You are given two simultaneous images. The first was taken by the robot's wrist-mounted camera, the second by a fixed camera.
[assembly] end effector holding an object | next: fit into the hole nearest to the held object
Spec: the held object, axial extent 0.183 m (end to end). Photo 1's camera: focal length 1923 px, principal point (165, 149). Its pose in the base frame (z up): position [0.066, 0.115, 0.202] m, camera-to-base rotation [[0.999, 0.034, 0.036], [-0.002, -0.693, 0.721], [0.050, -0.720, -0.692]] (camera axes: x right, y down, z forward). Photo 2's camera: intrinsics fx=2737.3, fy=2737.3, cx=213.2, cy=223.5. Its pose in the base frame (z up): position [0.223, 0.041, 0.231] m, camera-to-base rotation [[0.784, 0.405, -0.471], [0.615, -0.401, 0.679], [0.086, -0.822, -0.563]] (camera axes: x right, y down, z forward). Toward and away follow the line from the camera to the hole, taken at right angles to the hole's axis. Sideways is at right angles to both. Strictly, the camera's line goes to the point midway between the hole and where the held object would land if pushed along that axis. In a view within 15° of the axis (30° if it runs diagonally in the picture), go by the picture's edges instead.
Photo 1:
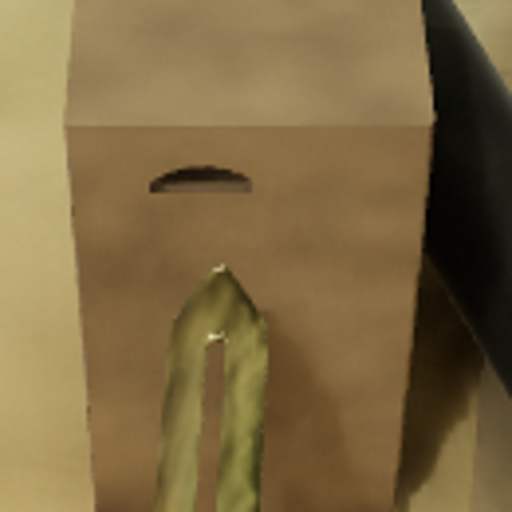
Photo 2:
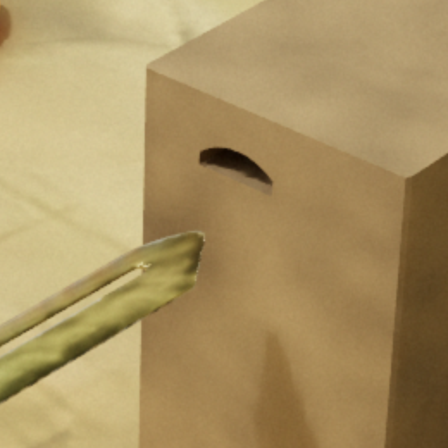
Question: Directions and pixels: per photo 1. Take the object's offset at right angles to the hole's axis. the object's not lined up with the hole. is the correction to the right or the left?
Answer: to the left
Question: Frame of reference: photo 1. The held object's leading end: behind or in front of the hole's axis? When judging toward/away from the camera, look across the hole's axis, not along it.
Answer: behind
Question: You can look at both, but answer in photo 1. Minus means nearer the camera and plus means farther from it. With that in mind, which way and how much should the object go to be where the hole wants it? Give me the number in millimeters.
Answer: -4.3 mm
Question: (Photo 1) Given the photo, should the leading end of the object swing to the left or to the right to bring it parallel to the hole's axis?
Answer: left
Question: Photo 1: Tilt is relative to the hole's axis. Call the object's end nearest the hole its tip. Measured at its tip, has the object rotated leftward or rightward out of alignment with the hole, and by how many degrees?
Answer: Rightward, 3.3°
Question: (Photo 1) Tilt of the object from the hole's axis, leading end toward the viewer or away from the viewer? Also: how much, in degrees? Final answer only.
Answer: toward, 3.9 degrees
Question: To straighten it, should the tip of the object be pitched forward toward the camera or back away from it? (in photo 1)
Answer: The tip should be pitched back away from the camera.
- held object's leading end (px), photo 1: (221, 268)
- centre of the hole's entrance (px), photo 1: (201, 180)
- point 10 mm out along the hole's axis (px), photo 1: (200, 250)
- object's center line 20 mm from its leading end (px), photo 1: (209, 433)
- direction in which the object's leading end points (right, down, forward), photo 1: [0.08, -0.74, 0.67]
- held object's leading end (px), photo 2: (202, 234)
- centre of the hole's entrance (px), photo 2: (235, 165)
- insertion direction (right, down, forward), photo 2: [0.63, -0.39, 0.67]
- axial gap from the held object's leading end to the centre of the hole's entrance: 8.3 mm
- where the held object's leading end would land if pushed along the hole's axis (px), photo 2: (249, 205)
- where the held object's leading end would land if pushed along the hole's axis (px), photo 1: (221, 209)
